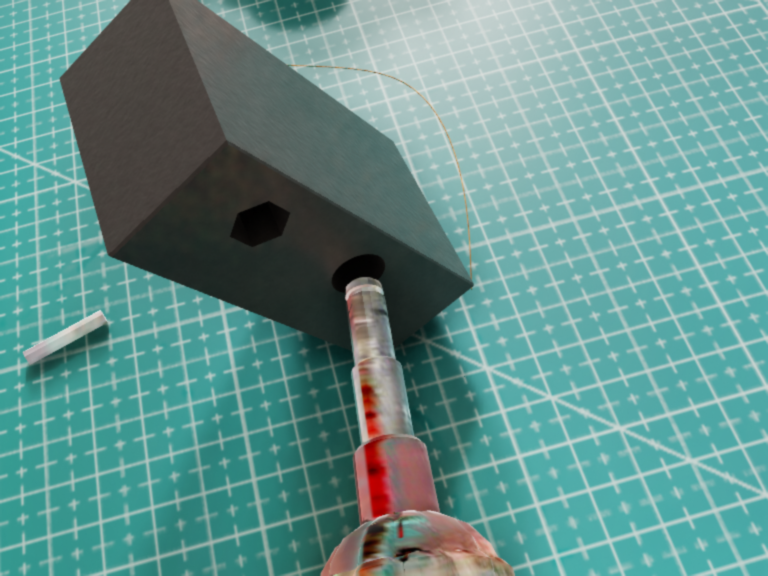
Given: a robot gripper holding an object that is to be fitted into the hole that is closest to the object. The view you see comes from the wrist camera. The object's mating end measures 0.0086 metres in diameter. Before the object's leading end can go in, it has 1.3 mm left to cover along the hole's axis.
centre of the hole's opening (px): [358, 273]
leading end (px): [362, 285]
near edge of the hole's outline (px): [351, 258]
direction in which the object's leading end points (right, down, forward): [-0.14, -0.81, 0.57]
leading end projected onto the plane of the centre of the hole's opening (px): [360, 280]
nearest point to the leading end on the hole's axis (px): [361, 279]
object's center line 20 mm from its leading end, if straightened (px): [405, 375]

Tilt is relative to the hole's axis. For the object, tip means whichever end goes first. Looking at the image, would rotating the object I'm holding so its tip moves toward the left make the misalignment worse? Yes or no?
No

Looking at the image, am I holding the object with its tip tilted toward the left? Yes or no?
No

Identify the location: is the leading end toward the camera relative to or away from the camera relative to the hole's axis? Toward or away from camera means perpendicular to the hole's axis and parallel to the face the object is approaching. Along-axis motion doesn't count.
away

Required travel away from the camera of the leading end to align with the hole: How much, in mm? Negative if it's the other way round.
-1.9
